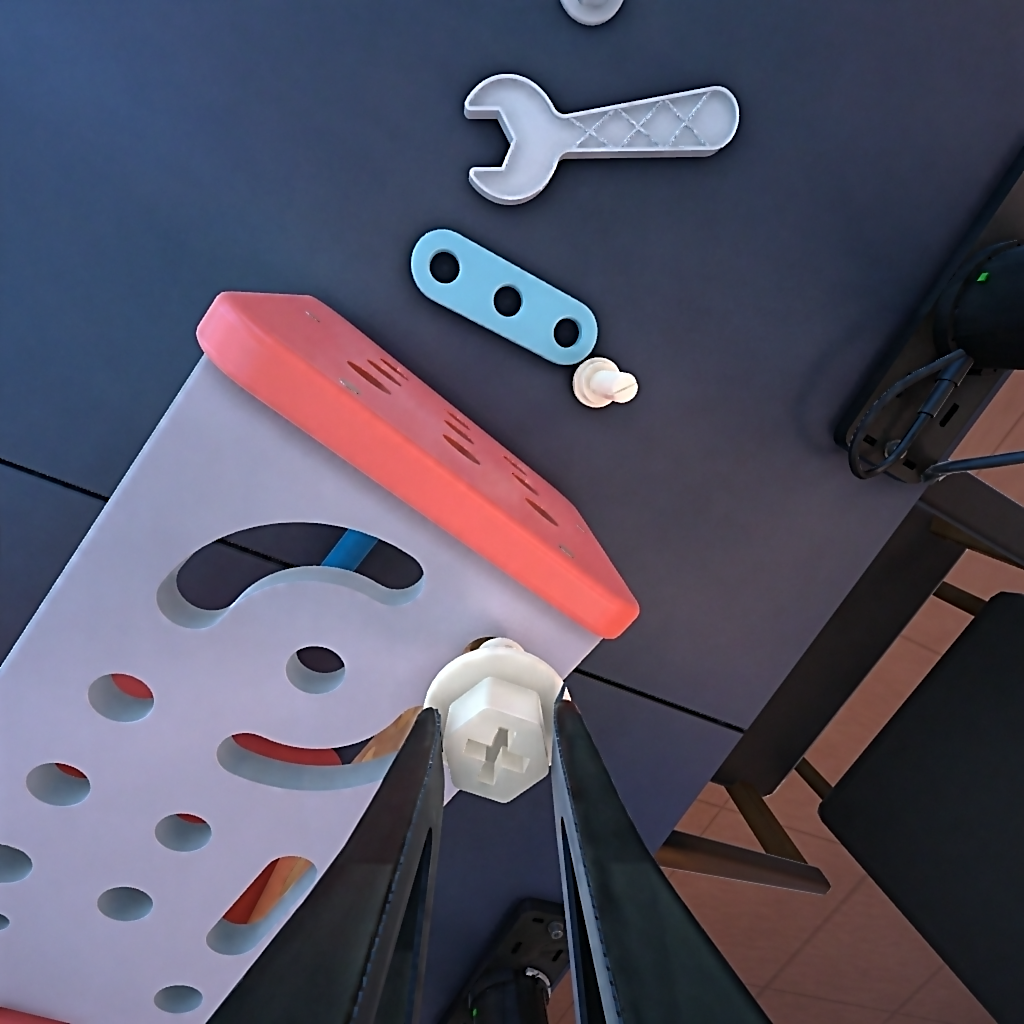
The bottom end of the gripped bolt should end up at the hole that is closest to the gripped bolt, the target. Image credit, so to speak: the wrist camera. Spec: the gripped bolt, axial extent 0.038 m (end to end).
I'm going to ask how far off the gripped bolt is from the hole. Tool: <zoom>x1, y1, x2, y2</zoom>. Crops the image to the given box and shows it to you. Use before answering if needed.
<zoom>400, 530, 660, 790</zoom>
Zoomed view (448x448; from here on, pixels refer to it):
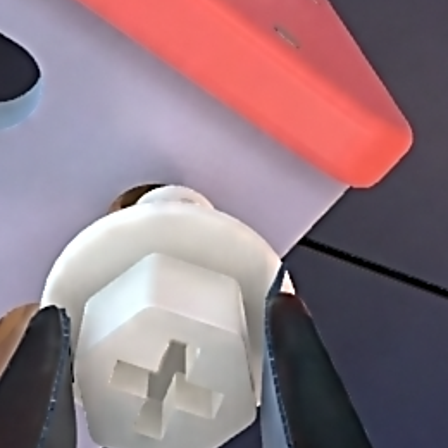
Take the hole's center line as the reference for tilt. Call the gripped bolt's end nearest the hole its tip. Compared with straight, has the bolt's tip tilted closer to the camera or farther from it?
Farther from the camera.
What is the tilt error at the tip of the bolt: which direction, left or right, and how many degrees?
Right, 6°
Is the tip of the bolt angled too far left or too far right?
Too far right
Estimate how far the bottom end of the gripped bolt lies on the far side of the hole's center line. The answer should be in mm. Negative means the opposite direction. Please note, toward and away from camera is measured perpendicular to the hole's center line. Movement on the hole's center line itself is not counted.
-3.6
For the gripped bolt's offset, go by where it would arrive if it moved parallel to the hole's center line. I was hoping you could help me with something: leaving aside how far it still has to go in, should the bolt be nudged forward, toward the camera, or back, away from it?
back
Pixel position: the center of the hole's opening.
[150, 224]
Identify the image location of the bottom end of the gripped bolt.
[171, 219]
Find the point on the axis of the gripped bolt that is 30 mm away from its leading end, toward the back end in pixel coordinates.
[165, 344]
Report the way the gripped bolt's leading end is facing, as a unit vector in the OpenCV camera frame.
[0.00, -0.21, 0.98]
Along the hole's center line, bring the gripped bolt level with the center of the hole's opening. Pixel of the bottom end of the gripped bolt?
[169, 203]
